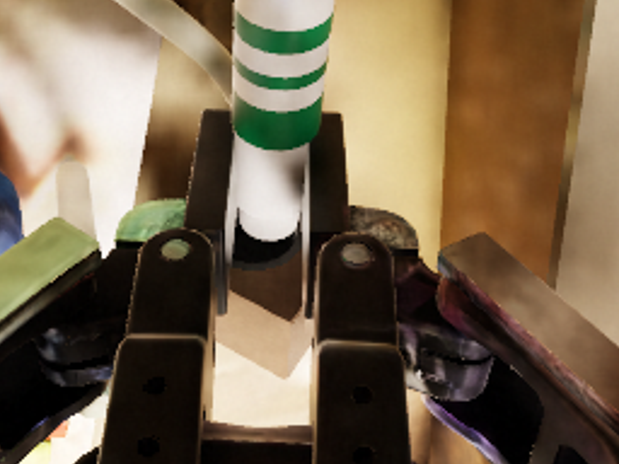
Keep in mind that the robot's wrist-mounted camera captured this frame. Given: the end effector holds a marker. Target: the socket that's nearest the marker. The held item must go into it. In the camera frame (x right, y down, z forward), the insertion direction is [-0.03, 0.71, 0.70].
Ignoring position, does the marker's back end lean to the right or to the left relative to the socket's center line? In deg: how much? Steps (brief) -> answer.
Leading end at (268, 217)
50 mm back along its center line: (282, 33)
If it were straight, that would be at (276, 35)
The difference has a component of 5.4 px to the right
At about 5.59 px/mm, that's 5.4 / 5.59 = 1.0 mm
Its back end leans asin(1.0 / 50) = 1° that way, so its leading end points to the left
Final answer: Right, 1 deg
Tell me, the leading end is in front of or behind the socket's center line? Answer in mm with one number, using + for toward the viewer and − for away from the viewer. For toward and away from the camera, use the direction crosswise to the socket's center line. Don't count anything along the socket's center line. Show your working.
Leading end at (268, 217), socket at (254, 228)
Gap along the axis ≈ 1.9 mm
Pushed straight in, it lands at (268, 223)
Its miss has a component of 6.0 px away from the viewer
Scale that way ≈ 3.49 px/mm
Offset = 6.0 / 3.49 = 1.7 mm
Final answer: -1.7
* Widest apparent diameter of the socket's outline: 87 px
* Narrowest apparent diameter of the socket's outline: 67 px
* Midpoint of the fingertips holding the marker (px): (272, 150)
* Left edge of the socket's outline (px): (210, 227)
